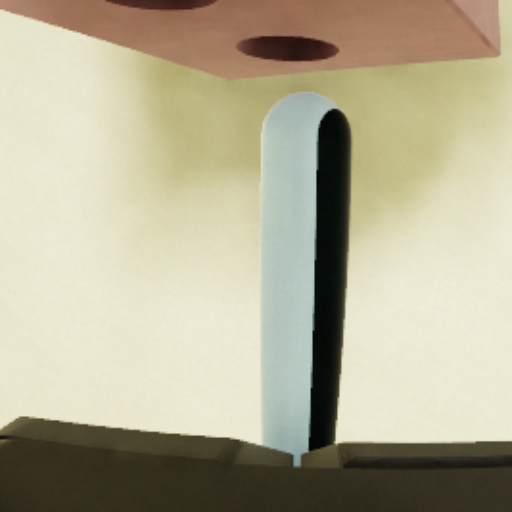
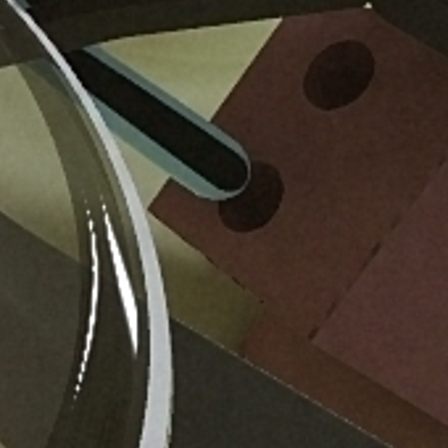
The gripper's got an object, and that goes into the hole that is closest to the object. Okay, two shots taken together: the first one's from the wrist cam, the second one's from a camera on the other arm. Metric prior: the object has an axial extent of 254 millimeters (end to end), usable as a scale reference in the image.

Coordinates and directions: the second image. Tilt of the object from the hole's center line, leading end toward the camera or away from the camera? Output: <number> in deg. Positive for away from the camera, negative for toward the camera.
+1.5
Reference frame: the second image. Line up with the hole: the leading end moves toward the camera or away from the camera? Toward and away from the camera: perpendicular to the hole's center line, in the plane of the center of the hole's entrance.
away
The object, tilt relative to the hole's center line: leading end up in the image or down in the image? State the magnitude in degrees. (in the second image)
down, 4.4°
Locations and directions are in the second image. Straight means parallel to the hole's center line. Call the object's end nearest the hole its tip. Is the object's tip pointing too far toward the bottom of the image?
Yes
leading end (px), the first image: (307, 93)
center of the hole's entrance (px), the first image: (287, 49)
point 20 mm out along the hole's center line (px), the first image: (285, 172)
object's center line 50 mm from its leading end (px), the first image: (294, 418)
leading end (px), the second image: (236, 182)
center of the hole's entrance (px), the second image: (249, 196)
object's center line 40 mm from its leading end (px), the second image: (93, 79)
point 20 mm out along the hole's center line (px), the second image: (173, 150)
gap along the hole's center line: 8 mm
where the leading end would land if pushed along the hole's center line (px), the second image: (266, 201)
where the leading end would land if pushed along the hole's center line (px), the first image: (308, 45)
